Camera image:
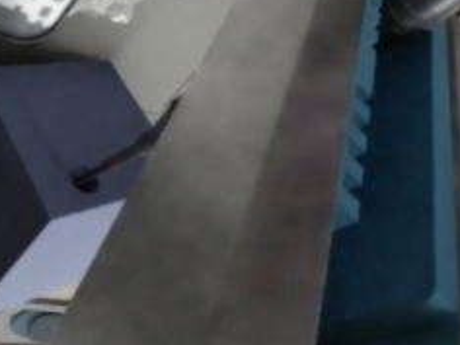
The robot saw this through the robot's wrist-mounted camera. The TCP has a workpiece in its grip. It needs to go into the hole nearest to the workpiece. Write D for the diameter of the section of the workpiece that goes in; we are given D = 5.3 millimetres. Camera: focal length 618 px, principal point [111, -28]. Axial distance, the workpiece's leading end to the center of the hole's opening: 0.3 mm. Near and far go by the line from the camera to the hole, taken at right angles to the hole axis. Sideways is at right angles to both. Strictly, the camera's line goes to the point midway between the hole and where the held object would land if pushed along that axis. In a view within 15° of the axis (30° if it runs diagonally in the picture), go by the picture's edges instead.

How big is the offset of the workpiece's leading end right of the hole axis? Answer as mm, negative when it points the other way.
-1.1
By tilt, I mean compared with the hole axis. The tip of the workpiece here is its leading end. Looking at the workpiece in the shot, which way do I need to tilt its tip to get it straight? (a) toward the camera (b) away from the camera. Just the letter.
a
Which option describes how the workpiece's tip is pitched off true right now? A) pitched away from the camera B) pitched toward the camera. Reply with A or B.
A
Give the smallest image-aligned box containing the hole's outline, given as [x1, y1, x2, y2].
[68, 163, 98, 193]
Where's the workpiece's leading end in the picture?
[73, 183]
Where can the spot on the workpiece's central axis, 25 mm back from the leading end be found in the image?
[128, 153]
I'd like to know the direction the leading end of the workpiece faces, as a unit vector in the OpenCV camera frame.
[-0.51, 0.50, 0.70]
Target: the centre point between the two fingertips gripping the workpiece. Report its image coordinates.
[348, 19]
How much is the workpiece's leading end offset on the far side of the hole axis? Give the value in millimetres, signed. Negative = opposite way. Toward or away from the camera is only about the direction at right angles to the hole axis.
-4.0
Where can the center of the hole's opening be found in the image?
[84, 178]
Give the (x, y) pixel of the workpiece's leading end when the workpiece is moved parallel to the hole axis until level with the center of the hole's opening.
[73, 184]
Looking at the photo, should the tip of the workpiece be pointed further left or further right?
It should be pointed further right.
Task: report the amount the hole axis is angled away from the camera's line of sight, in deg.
47°
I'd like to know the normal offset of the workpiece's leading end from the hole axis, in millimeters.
4.1 mm
